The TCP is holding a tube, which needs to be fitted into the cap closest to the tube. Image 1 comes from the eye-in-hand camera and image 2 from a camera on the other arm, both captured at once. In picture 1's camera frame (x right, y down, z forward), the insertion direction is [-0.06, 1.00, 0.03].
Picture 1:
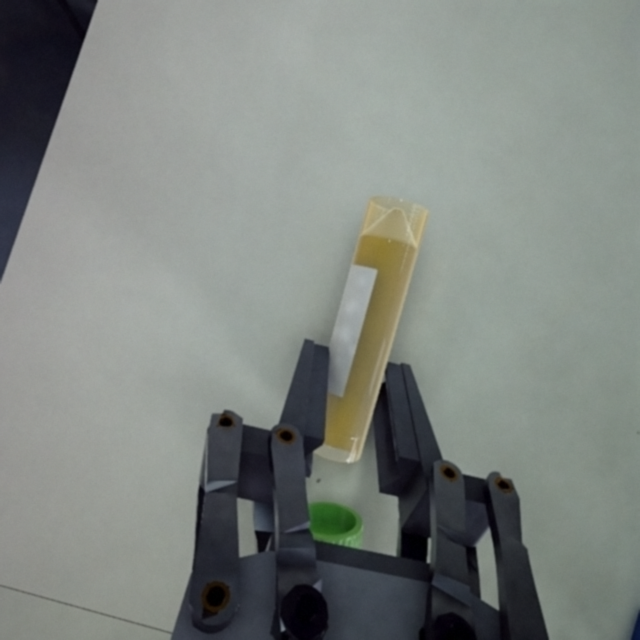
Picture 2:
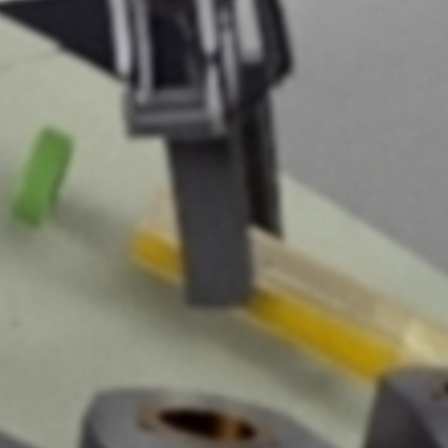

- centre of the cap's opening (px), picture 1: (327, 518)
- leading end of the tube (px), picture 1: (331, 448)
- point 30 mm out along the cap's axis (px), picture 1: (330, 456)
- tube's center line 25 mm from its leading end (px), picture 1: (345, 398)
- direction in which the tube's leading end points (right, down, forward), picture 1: [-0.25, 0.96, 0.10]
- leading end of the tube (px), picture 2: (148, 222)
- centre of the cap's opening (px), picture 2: (57, 184)
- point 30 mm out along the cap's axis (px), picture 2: (134, 221)
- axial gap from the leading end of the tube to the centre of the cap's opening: 34.7 mm
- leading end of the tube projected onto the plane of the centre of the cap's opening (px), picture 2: (59, 179)
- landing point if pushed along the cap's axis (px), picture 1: (327, 520)
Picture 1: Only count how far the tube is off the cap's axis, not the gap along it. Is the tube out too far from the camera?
No
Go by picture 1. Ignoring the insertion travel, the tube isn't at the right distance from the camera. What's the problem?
It's too close to the camera.
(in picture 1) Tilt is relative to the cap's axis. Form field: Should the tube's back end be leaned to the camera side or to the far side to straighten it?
The back end should be leaned 3° to the far side.
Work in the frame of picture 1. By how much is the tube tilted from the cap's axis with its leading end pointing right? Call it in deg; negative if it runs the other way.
-11
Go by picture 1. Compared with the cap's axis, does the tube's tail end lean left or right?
right
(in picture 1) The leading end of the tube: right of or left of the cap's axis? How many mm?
0.2 mm right
